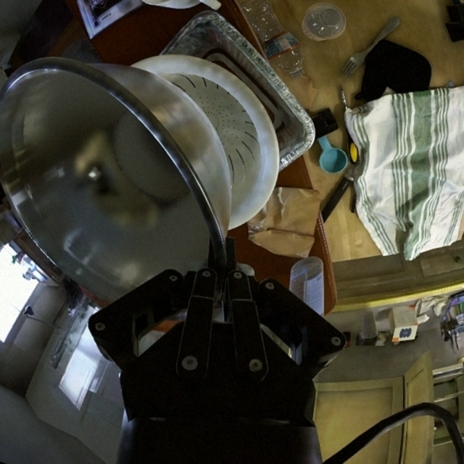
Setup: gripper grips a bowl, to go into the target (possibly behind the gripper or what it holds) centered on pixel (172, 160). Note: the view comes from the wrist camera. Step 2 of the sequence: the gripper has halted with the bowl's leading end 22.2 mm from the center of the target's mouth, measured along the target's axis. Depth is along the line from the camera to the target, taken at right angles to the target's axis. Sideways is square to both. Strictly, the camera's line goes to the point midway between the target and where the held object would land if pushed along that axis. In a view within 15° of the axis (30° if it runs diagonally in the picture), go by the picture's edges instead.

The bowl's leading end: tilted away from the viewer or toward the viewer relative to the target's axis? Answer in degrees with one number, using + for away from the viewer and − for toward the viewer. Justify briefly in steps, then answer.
Leading end at (154, 154)
50 mm back along its center line: (130, 174)
If it were straight, that would be at (132, 176)
The difference has a component of 0.4 px toward the viewer
At about 0.65 px/mm, that's 0.4 / 0.65 = 0.6 mm
Its rear end leans asin(0.6 / 50) = 1° that way, so its leading end points away from the viewer
So: 1
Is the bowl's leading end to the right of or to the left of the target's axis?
Left
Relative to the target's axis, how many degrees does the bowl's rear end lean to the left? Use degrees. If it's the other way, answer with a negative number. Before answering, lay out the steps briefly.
Leading end at (154, 154)
50 mm back along its center line: (130, 174)
If it were straight, that would be at (132, 176)
The difference has a component of 3.3 px to the left
At about 0.93 px/mm, that's 3.3 / 0.93 = 3.5 mm
Its rear end leans asin(3.5 / 50) = 4° that way, so its leading end points to the right
So: 4
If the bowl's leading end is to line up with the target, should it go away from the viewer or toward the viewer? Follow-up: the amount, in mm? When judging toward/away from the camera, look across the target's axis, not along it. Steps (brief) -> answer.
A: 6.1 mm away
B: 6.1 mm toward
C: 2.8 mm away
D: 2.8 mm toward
Leading end at (154, 154), target at (172, 160)
Gap along the axis ≈ 22.2 mm
Pushed straight in, it lands at (163, 146)
Its miss has a component of 3.8 px toward the viewer
Scale that way ≈ 0.62 px/mm
Offset = 3.8 / 0.62 = 6.1 mm
So: A
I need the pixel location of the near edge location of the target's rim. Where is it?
(244, 96)
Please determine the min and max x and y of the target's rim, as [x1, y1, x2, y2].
[97, 62, 271, 230]
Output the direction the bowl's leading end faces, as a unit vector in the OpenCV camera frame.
[0.26, -0.65, 0.72]
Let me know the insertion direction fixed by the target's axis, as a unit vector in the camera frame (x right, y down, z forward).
[0.22, -0.70, 0.68]
